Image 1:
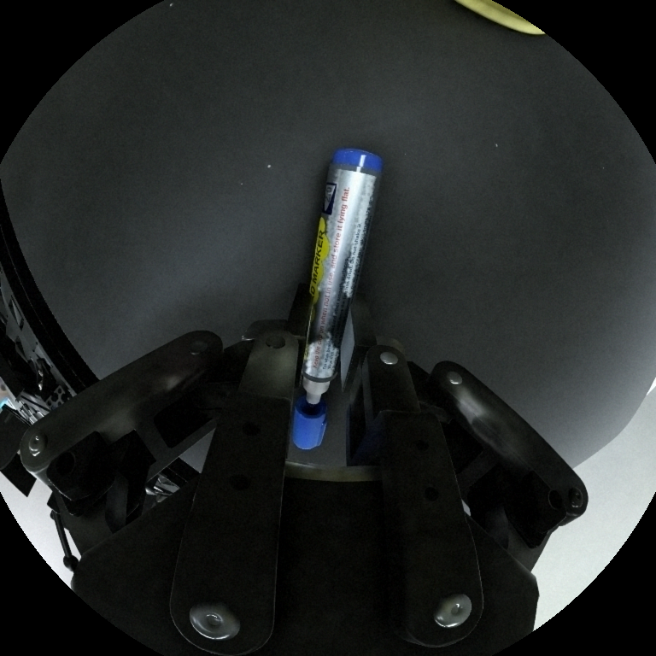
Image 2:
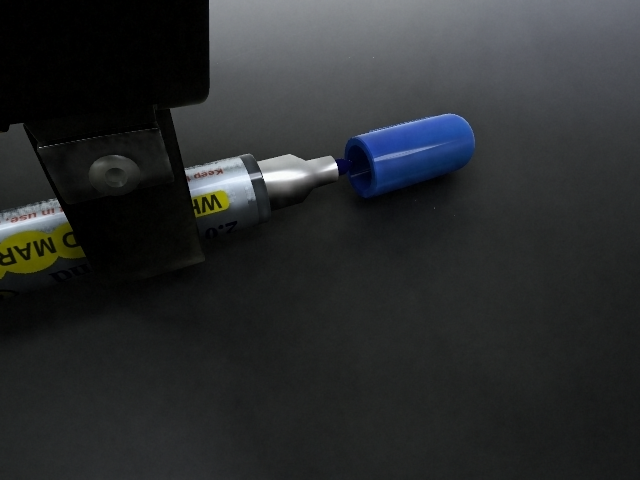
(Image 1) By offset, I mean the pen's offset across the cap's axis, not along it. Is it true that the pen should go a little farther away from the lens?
Yes
